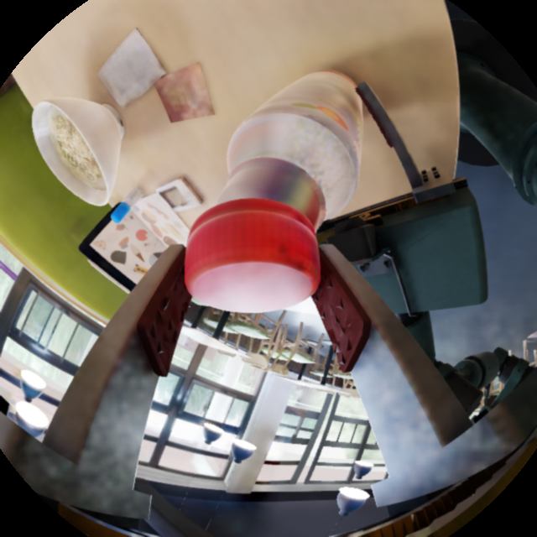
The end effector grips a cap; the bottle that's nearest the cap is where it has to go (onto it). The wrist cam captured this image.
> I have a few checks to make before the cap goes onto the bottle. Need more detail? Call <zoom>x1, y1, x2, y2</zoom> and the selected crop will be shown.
<zoom>130, 120, 350, 340</zoom>
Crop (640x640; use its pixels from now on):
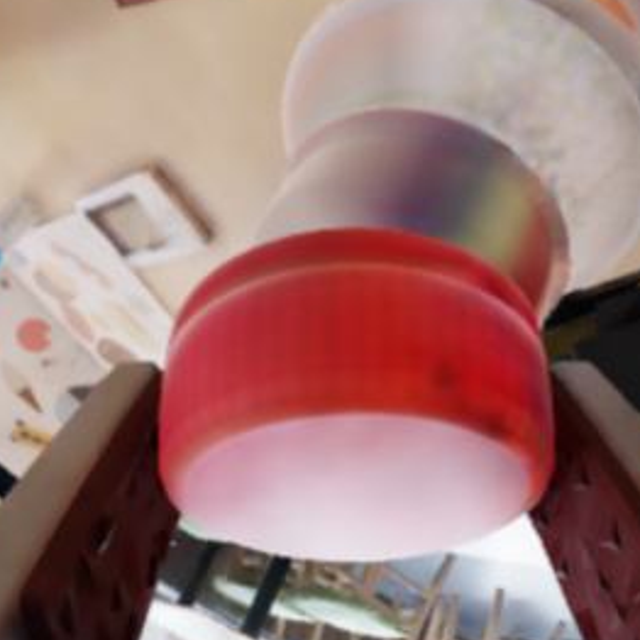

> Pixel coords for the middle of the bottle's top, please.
(385,310)

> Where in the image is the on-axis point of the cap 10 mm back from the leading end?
(356,440)

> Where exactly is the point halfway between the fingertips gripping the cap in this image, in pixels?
(354,430)

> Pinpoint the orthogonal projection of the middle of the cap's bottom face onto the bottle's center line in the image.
(358,364)

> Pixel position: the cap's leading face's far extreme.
(320,448)

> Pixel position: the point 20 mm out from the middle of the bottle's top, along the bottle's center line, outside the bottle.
(317,449)

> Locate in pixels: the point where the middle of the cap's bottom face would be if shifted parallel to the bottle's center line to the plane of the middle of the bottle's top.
(381,308)

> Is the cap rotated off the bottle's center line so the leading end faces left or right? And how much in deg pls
21° left

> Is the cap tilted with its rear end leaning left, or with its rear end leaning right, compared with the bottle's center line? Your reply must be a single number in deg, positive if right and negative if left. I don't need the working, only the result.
+21

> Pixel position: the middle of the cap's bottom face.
(355,362)
